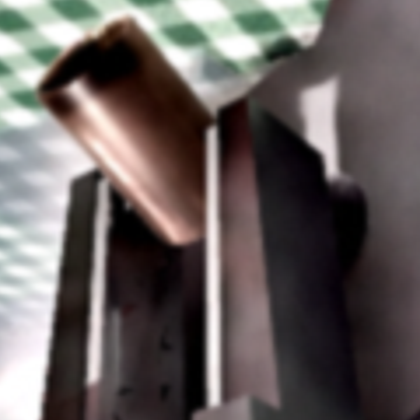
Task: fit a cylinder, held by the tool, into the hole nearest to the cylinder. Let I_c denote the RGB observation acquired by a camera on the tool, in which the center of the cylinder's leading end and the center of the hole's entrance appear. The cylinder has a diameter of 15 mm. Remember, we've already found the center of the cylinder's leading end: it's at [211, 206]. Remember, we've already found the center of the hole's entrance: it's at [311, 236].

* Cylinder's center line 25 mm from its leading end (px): [85, 58]
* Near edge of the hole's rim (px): [356, 260]
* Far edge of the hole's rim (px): [271, 214]
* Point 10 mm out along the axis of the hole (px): [260, 206]
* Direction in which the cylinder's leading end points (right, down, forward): [0.58, 0.70, 0.42]
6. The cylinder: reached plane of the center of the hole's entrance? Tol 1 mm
No
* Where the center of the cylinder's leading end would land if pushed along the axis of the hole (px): [273, 240]
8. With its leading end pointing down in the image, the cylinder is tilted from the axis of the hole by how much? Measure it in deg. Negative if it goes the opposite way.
19
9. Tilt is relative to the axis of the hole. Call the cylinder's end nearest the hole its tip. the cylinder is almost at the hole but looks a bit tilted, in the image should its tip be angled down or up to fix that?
its tip should be angled up.
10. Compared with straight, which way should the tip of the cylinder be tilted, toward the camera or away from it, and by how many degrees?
Away from the camera, 13°
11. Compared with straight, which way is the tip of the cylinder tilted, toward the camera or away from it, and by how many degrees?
Toward the camera, 13°
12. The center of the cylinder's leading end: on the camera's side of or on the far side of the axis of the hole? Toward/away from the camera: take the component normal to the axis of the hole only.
Far side
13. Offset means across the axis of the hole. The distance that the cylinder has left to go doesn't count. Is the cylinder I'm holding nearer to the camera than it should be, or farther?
It's farther than it should be.
